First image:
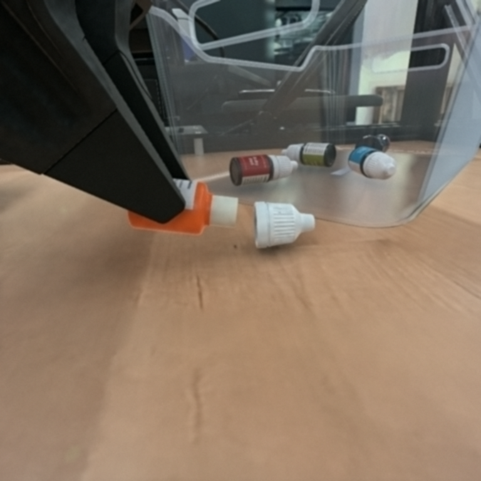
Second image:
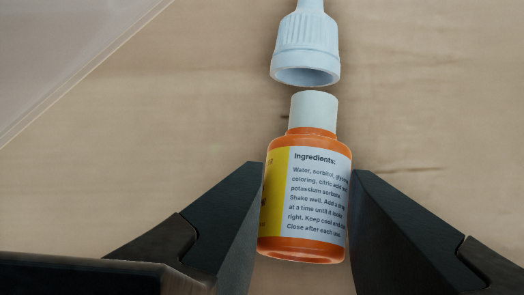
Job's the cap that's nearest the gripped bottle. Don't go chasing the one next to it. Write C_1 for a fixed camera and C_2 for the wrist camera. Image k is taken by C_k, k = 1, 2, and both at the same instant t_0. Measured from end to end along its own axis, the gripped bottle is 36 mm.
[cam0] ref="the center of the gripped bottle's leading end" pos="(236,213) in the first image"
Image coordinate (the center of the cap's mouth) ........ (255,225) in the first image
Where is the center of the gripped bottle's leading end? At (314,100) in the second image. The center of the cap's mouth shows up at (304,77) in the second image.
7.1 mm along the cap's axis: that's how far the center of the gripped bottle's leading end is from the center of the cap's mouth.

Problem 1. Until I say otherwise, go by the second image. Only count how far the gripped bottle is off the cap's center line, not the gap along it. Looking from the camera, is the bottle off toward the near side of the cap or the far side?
Near side
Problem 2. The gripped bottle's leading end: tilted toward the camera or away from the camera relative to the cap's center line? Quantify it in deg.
Away, 9.2°
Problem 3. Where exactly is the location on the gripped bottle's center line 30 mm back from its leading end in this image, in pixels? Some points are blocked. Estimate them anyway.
(301,229)
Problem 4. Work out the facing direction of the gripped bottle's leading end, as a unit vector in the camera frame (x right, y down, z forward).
[0.12, -0.94, 0.31]
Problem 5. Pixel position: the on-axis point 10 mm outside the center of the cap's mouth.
(301,117)
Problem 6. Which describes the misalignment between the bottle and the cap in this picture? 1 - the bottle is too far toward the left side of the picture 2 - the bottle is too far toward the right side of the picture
2
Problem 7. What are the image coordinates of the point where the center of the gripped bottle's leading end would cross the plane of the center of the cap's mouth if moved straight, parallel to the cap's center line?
(316,70)
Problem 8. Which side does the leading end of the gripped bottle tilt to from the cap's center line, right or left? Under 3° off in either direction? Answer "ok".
ok
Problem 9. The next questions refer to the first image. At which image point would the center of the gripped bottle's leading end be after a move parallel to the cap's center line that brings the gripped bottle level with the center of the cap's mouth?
(255,212)
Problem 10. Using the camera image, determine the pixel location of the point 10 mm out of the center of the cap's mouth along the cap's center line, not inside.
(228,226)
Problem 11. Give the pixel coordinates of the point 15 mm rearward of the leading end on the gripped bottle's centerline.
(194,208)
